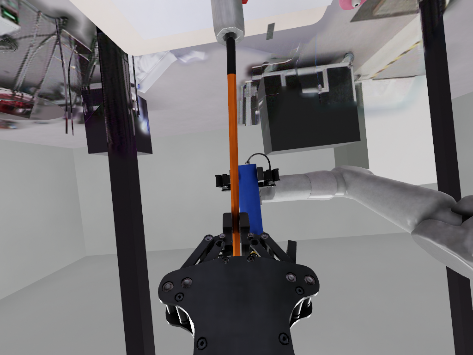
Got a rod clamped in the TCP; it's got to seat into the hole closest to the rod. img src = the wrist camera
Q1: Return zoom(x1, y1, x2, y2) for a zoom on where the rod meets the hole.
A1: zoom(180, 0, 280, 100)
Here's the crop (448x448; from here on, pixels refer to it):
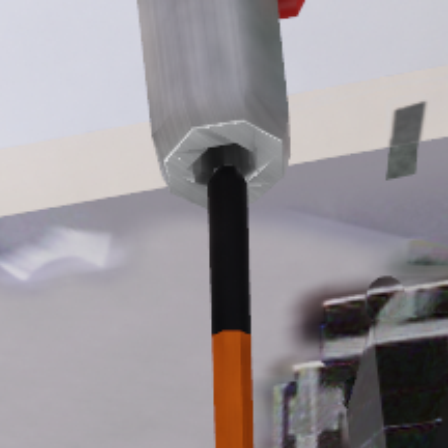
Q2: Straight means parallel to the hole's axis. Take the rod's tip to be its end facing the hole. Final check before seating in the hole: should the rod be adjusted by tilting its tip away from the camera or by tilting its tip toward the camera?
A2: It should be adjusted by tilting its tip 6° away from the camera.
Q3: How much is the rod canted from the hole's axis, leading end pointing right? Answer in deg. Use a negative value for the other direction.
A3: 5
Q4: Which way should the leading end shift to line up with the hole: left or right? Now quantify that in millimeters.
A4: Left, 0.2 mm
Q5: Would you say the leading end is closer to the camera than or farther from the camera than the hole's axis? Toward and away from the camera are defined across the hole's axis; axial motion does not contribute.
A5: Closer
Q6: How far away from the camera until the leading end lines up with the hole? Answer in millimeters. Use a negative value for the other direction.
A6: 2.9
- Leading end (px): (226, 170)
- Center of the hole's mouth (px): (225, 168)
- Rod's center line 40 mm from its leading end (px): (233, 410)
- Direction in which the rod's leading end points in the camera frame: [-0.02, -0.99, -0.14]
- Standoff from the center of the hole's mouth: 2.3 mm
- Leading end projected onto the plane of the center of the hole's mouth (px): (225, 157)
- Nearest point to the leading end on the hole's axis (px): (226, 181)
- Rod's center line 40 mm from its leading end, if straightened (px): (251, 400)
